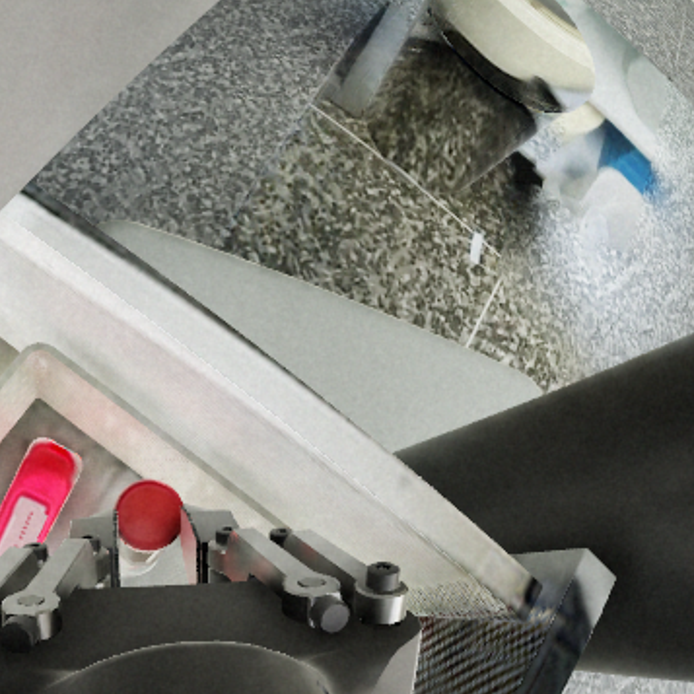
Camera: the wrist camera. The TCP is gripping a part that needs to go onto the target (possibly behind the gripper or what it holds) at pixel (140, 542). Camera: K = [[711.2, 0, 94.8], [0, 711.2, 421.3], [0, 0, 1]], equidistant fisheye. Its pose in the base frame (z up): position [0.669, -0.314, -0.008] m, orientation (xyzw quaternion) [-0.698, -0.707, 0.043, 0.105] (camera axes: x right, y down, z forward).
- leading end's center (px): (147, 518)
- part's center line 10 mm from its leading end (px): (148, 515)
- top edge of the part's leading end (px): (147, 484)
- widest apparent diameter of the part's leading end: 69 px
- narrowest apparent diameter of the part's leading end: 68 px
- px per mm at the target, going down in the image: 2.9
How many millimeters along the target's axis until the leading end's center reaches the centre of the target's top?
Unclear from nearly end-on: roughly 0 to 21 mm. A side view would help.
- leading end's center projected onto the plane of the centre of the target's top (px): (141, 521)
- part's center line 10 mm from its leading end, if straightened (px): (152, 516)
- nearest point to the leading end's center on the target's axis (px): (147, 540)
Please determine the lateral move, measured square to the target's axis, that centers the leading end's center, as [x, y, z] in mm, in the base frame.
[7.4, -0.1, 0.0]
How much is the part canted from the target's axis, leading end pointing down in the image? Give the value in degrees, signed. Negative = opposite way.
1
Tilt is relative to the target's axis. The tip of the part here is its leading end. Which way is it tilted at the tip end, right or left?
right
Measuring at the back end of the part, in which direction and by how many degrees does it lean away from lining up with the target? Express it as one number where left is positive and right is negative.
+8°
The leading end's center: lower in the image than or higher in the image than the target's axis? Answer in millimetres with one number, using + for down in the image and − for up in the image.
-7.4
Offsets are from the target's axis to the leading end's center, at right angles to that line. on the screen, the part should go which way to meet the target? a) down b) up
a
